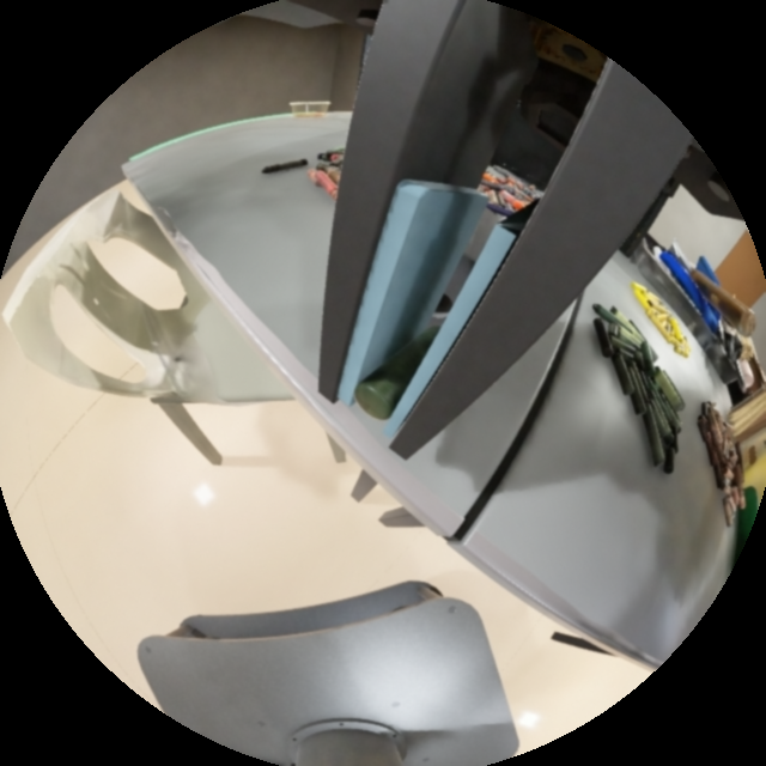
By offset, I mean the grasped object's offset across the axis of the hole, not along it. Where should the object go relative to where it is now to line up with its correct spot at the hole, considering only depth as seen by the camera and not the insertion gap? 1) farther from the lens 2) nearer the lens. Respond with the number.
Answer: 2
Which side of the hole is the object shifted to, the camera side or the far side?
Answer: The far side, 2.9 mm.
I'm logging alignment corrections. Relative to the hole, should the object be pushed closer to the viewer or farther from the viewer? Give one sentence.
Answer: It should be pushed closer to the viewer.
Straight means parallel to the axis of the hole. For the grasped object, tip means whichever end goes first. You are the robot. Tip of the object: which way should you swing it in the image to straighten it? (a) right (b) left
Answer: b
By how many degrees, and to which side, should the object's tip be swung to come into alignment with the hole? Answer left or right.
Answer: 13 degrees, left
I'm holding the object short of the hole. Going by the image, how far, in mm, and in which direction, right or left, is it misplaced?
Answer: 4.0 mm, right
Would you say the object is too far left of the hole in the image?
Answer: No
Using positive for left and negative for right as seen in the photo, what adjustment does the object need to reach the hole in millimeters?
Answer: +4.0 mm
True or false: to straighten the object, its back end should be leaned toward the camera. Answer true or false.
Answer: false
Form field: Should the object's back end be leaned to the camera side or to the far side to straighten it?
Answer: The back end should be leaned 20° to the far side.
